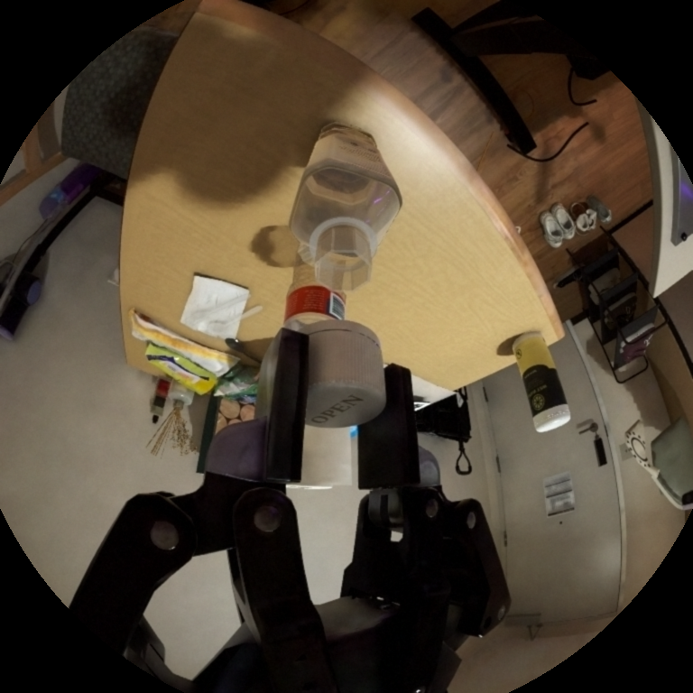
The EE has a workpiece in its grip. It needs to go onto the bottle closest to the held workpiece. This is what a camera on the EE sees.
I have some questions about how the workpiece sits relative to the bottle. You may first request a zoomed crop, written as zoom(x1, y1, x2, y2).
zoom(160, 160, 450, 450)
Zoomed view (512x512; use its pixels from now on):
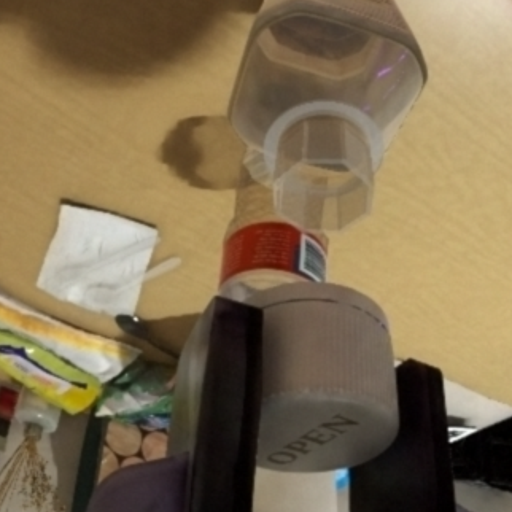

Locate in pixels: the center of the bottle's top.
[323, 198]

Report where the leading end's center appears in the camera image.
[306, 339]

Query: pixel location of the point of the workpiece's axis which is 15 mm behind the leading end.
[308, 409]

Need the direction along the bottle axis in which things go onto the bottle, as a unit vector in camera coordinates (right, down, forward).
[-0.01, -0.84, 0.55]

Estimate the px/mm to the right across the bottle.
4.1

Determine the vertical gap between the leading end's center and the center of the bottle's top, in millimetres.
40.4

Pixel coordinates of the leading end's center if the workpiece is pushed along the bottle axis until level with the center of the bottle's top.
[310, 197]

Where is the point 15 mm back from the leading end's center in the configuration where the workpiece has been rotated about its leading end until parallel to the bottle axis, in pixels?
[305, 413]

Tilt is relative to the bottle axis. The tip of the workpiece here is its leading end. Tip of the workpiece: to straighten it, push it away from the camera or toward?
Toward

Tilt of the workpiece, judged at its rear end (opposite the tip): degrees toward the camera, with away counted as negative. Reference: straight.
5.7°

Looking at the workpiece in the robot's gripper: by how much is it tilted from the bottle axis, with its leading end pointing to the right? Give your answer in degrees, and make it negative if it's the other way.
-2.6

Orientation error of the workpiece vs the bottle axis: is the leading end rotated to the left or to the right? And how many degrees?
2.6° left

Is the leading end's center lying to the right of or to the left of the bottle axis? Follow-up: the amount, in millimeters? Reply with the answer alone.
3.2 mm left

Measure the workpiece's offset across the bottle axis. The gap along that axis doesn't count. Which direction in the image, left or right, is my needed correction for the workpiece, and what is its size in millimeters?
Right, 3.2 mm
